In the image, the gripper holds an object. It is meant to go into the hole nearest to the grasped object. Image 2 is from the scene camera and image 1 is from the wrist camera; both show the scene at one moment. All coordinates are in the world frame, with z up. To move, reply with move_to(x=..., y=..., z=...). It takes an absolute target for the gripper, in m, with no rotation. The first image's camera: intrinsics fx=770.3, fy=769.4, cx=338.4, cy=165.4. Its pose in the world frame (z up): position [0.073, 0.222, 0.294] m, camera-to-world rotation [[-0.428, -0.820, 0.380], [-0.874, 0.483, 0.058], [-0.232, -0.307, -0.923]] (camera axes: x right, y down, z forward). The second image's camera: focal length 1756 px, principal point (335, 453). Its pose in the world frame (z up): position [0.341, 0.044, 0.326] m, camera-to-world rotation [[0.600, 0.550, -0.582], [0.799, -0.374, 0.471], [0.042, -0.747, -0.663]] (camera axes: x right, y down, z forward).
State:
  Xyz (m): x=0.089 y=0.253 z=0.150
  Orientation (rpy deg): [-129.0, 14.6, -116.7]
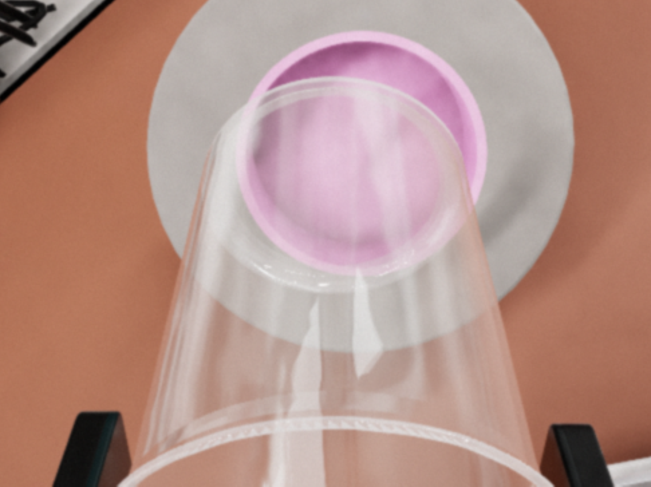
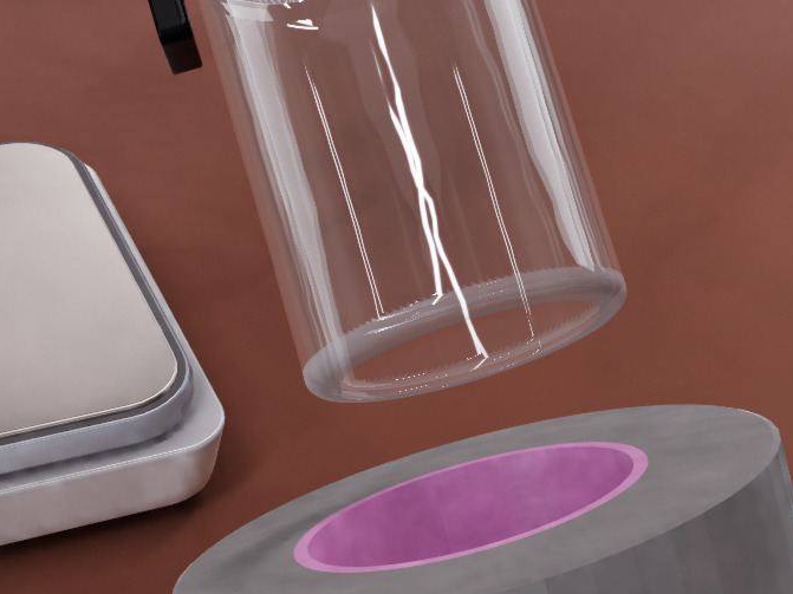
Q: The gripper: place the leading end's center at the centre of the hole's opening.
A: move_to(x=0.103, y=0.244, z=0.124)
